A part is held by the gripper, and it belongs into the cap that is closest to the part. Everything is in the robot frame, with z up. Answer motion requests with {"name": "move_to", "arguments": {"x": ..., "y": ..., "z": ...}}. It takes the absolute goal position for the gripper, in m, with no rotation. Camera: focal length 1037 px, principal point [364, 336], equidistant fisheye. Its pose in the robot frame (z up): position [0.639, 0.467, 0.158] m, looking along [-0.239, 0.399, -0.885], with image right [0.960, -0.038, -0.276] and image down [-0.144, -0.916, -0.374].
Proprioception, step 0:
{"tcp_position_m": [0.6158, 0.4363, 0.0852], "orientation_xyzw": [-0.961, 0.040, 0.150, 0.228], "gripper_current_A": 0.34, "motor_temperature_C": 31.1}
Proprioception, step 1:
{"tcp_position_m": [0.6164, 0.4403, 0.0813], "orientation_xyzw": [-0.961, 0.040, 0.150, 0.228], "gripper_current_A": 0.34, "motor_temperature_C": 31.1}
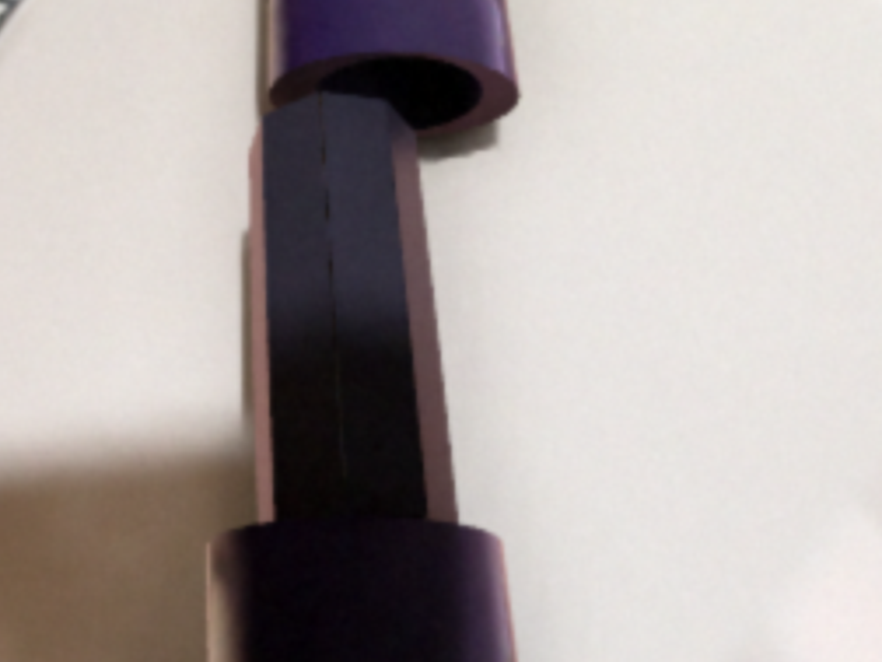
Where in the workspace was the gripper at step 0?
[0.6158, 0.4363, 0.0852]
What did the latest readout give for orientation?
[-0.961, 0.040, 0.150, 0.228]
